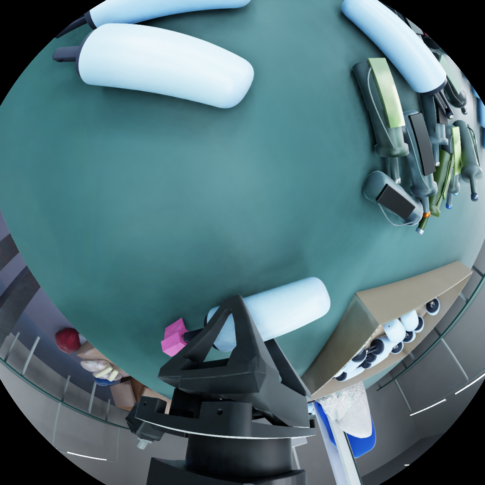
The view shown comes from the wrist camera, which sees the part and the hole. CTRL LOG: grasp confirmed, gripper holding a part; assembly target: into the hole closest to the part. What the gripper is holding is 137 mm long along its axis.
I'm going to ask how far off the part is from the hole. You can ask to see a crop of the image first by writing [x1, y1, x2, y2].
[140, 300, 240, 400]
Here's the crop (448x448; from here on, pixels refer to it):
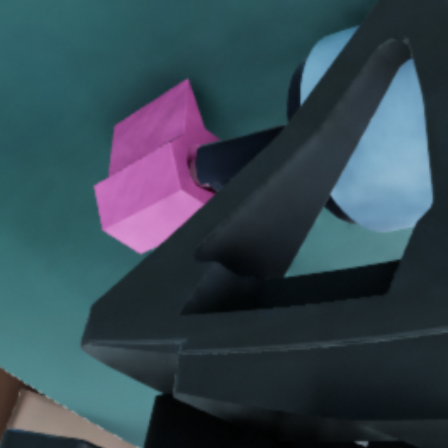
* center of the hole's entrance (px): x=209, y=168
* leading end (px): x=193, y=173
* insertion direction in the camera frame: [-0.77, 0.60, 0.23]
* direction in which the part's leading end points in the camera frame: [-0.87, 0.42, 0.26]
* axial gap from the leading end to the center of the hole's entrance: 0.2 mm
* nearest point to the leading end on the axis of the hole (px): x=210, y=168
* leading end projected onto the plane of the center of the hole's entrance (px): x=193, y=173
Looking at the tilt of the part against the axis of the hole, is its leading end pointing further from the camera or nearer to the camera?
nearer
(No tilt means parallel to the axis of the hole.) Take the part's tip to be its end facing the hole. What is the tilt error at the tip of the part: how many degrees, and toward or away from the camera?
2° toward the camera
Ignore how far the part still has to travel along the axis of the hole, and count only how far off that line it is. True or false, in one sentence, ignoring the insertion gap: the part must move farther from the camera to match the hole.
True, it must move farther from the camera.
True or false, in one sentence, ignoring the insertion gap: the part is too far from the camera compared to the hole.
False, it is not too far from the camera.
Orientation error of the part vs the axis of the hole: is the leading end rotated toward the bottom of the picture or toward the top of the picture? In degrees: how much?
up, 12 degrees
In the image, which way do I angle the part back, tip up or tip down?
Tip down
